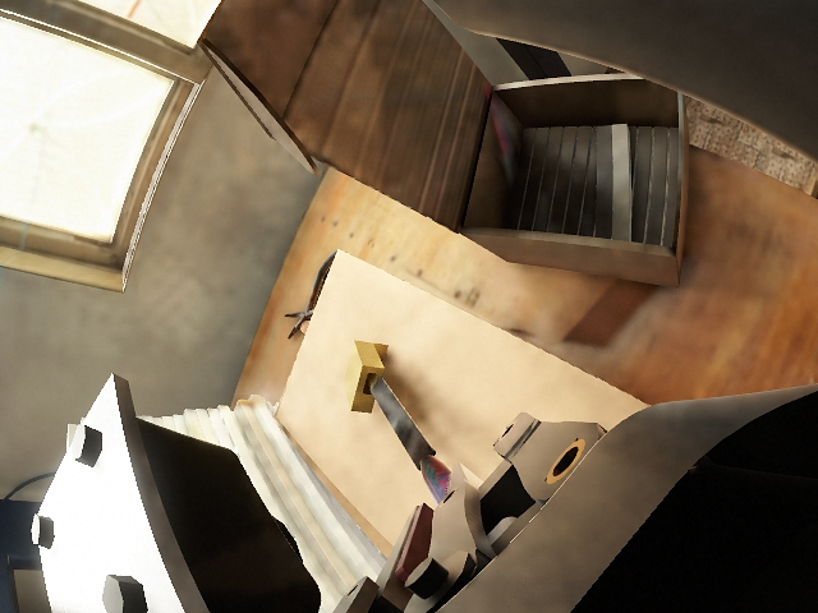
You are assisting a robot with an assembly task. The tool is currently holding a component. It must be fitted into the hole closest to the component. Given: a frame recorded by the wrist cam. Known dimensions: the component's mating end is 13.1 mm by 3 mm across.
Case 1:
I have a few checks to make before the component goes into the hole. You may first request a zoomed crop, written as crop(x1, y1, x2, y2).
crop(300, 320, 430, 450)
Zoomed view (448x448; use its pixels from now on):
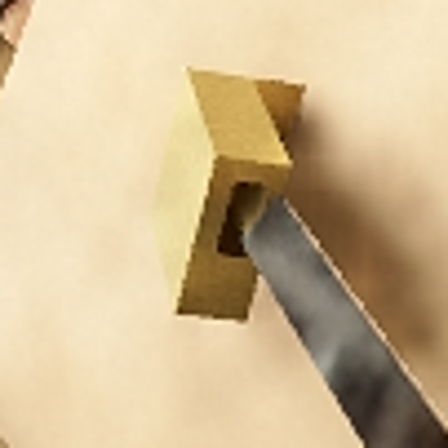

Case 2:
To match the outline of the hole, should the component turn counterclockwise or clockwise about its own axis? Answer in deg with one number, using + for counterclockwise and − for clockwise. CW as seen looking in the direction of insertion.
+25

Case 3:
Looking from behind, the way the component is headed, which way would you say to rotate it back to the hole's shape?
Counterclockwise.

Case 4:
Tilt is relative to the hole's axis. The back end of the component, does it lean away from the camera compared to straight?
No

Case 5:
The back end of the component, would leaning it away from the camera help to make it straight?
Yes

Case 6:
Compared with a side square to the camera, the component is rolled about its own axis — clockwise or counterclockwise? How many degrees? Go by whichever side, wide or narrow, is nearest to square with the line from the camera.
22 degrees counterclockwise
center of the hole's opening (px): (242, 220)
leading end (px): (263, 219)
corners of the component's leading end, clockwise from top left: (276, 191), (287, 198), (250, 247), (238, 240)
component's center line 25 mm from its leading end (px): (296, 270)
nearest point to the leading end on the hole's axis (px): (243, 222)
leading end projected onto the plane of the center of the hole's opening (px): (262, 217)
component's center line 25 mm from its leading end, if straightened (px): (288, 283)
